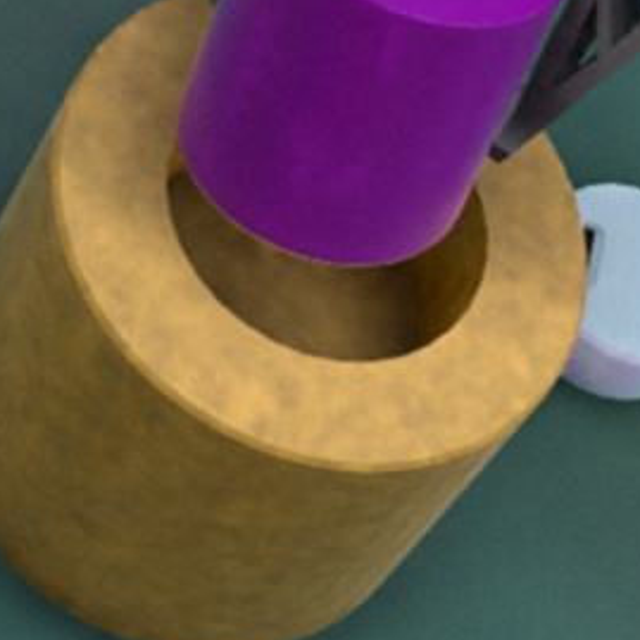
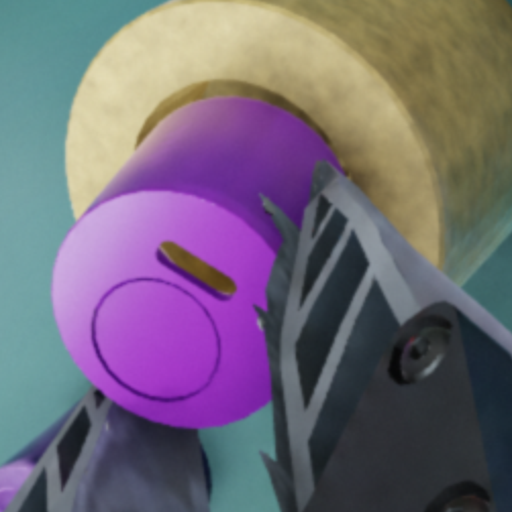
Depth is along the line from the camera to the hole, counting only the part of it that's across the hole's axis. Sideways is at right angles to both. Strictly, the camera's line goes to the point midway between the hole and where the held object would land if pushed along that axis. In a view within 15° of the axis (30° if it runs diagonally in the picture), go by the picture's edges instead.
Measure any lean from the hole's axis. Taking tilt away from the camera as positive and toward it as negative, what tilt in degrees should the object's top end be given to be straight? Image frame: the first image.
-10°
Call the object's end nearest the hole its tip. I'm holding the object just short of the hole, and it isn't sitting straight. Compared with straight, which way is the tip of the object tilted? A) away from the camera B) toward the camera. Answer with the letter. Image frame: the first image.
B
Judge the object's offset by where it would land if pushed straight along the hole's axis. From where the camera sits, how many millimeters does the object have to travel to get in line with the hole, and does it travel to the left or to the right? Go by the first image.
3.5 mm, to the right
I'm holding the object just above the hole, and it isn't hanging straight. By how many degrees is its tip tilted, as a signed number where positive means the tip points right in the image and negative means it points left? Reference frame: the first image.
8°
